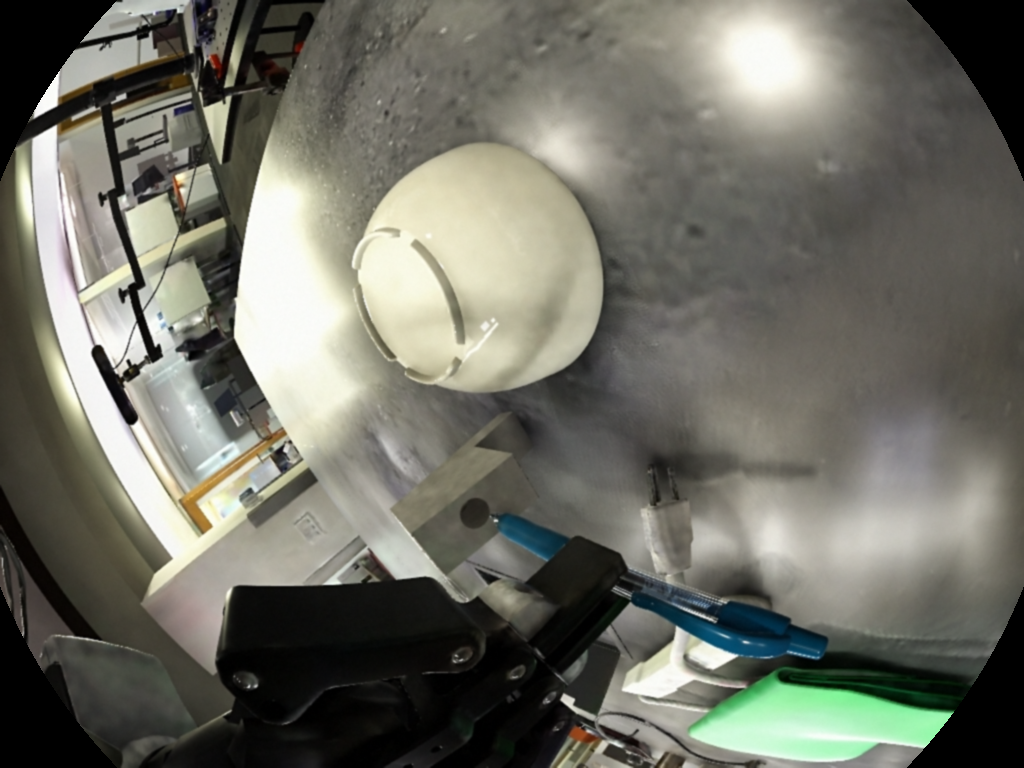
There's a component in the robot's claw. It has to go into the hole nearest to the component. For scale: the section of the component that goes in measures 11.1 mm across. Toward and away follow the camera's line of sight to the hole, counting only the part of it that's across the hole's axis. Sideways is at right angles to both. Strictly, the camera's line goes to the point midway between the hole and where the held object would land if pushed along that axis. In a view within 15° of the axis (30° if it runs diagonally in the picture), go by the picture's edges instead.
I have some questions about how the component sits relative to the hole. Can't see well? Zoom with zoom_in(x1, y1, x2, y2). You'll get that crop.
zoom_in(430, 470, 540, 580)
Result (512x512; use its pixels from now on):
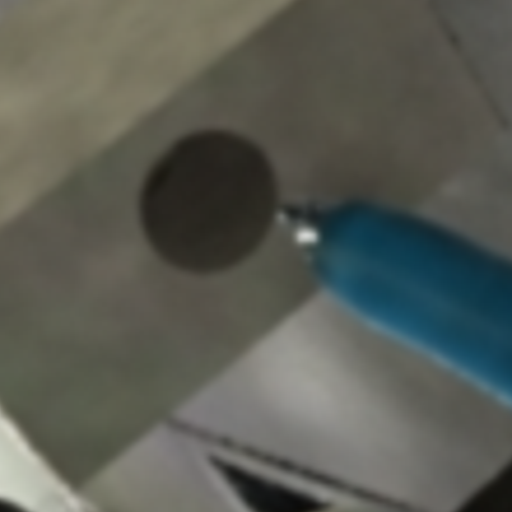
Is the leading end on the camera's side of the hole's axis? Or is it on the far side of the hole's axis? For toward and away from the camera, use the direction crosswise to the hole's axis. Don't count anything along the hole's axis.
far side
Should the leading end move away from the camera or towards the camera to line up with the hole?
towards
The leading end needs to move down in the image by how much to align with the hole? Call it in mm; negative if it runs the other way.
2.9
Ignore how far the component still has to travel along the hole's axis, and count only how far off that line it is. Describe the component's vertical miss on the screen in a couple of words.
Too far up
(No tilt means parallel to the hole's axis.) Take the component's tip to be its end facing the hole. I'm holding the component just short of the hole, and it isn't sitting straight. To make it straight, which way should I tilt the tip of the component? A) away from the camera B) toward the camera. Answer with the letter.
A
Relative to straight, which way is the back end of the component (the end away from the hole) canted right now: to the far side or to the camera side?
Far side
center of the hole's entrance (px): [210, 202]
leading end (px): [288, 212]
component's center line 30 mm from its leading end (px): [467, 306]
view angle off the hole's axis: 27 degrees
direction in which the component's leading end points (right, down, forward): [-0.55, 0.01, 0.84]
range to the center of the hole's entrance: 17.9 cm
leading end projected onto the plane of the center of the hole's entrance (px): [266, 200]
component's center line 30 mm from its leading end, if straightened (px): [445, 291]
